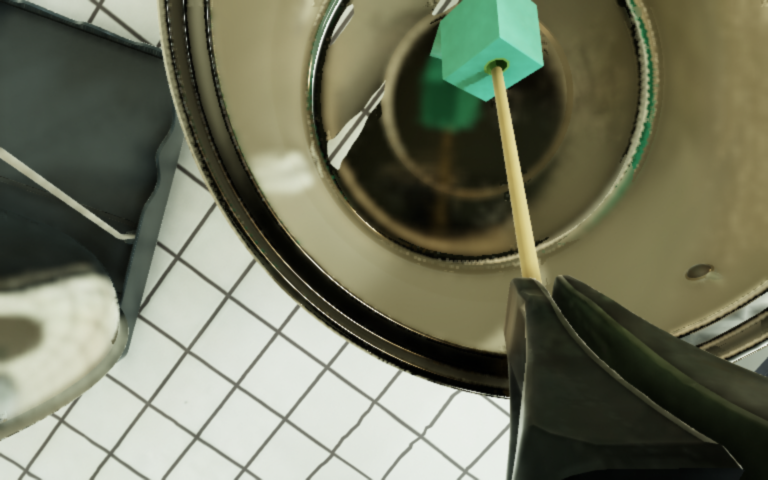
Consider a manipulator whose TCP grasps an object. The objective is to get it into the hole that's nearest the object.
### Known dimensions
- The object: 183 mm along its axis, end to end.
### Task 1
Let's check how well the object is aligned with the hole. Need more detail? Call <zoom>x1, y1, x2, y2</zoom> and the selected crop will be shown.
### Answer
<zoom>450, 40, 560, 150</zoom>
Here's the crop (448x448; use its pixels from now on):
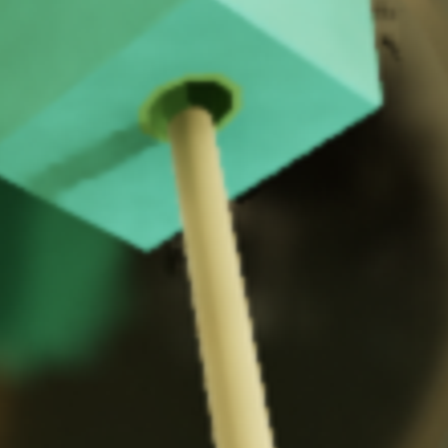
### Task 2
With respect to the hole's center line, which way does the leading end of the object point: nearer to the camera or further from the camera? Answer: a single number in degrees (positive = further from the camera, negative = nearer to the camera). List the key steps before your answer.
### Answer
If it were straight, the object would be seen about 53° from end-on
It's seen about 44° from end-on
Its back end leans 53 - 44 = 9° nearer to the camera, so its leading end points further from the camera
=> +9
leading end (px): (189, 125)
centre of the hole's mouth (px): (190, 108)
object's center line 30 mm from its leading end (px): (229, 361)
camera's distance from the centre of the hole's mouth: 18.1 cm
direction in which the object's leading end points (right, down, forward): [0.00, -0.90, 0.43]
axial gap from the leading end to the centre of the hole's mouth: 2.1 mm
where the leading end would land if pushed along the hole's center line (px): (188, 107)
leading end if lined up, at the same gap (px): (191, 126)
